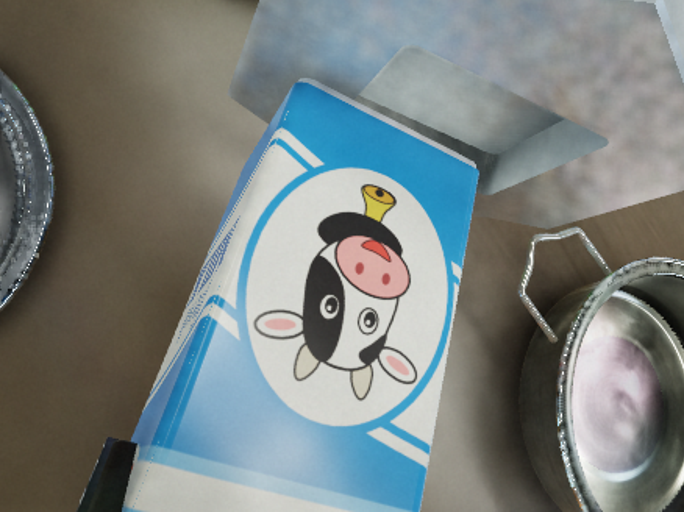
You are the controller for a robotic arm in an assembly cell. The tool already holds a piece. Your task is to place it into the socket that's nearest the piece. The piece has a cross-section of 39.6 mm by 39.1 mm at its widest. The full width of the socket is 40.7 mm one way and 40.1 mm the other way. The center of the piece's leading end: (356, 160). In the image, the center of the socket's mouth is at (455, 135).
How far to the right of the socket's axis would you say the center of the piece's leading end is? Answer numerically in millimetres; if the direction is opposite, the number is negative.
-18
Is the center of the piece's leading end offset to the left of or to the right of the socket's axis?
left
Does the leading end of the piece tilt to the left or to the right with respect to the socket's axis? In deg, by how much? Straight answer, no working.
0°
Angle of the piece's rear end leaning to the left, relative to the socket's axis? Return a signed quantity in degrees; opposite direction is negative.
0
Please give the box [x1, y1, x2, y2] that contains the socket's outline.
[327, 39, 614, 197]
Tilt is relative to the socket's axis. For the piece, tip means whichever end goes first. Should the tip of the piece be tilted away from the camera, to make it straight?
No
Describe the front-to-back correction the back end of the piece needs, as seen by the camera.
Leaning away from the camera
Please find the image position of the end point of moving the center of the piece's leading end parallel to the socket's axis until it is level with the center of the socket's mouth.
(361, 142)
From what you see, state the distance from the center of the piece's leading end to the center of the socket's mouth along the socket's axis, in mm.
4 mm
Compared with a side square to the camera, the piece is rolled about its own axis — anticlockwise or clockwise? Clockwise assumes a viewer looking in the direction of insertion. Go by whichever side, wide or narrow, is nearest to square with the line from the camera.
clockwise
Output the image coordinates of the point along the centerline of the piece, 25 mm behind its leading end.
(324, 265)
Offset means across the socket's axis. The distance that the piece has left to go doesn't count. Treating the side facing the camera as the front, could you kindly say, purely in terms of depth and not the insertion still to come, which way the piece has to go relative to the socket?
Toward the front
